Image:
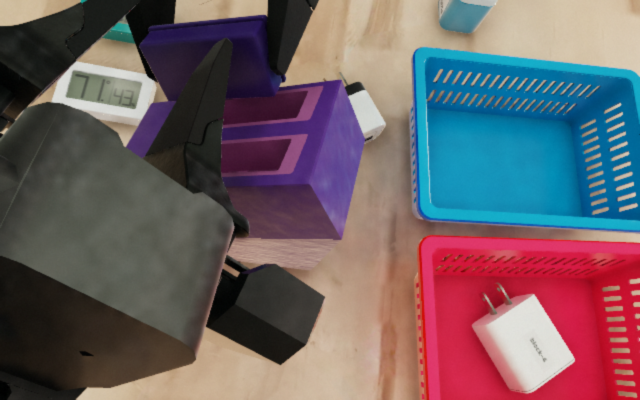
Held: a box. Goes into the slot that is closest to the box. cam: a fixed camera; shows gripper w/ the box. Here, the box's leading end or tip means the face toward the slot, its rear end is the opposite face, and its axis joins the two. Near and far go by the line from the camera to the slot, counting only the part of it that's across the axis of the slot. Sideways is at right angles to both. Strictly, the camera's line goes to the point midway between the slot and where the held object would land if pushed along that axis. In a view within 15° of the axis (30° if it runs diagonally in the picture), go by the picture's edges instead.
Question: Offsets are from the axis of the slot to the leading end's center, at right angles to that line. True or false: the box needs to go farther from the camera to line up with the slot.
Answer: False
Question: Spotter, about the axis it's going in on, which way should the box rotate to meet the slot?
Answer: Clockwise
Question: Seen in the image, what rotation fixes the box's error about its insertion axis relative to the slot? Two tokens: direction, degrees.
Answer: clockwise 2
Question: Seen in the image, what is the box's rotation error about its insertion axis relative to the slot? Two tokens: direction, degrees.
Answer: anticlockwise 2
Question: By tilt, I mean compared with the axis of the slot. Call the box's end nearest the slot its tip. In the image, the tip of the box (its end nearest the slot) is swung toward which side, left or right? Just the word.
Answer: left
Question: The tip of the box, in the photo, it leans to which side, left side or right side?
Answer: left
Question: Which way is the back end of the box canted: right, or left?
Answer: It's canted right.
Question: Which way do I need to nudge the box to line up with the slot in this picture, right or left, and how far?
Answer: Right, 4 mm
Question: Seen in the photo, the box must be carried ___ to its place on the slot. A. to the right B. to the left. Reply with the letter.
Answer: A
